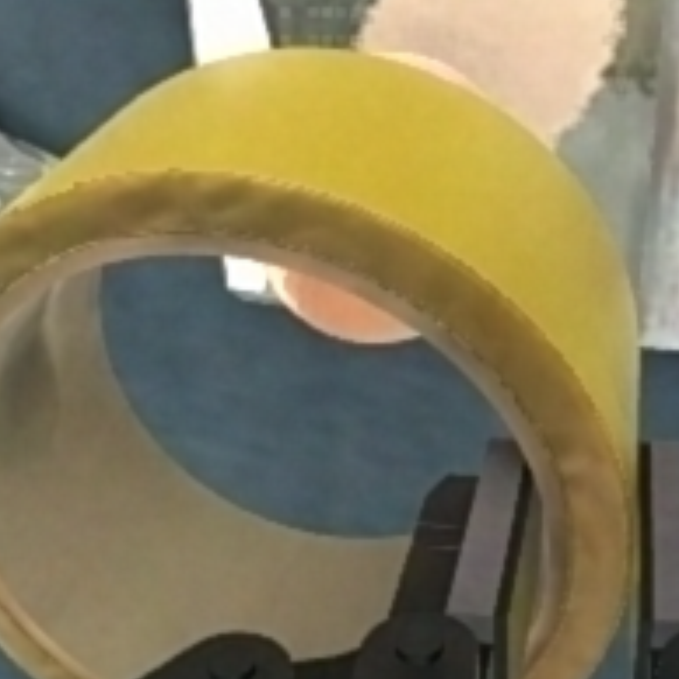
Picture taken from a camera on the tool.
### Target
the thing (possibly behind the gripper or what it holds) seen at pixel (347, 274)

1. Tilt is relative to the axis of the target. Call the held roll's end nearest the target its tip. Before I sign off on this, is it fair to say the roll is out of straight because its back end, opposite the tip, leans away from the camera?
No

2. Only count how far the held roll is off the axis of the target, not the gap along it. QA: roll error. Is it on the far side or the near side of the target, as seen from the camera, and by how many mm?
Far side, 2.6 mm

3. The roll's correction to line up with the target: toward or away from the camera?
Toward

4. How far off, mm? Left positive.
-1.8 mm

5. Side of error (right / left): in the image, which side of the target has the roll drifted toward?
Right

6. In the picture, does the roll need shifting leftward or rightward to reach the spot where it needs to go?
It needs shifting leftward.
